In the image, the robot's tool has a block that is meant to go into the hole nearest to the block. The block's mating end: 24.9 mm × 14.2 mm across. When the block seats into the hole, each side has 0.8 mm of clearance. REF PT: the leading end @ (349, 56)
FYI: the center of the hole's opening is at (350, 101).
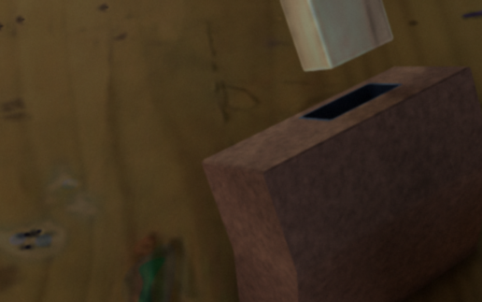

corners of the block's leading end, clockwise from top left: (302, 72), (365, 43), (395, 39), (331, 69)
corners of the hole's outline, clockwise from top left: (301, 117), (367, 84), (399, 85), (331, 119)
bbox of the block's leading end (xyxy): [302, 39, 395, 72]
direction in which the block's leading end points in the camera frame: [0.32, 0.91, 0.27]
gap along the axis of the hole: 13.9 mm
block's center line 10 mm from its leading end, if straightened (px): (339, 23)
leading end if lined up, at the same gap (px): (337, 57)
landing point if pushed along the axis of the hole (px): (362, 100)
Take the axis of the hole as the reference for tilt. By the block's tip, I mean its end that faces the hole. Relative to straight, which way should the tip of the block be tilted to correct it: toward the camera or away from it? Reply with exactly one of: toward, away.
away
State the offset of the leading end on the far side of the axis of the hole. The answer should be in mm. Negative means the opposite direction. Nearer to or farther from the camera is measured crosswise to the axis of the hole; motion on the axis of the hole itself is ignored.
-3.6
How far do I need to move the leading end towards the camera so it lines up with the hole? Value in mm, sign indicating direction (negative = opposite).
-3.6
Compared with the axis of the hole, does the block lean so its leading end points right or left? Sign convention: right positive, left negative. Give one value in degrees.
1
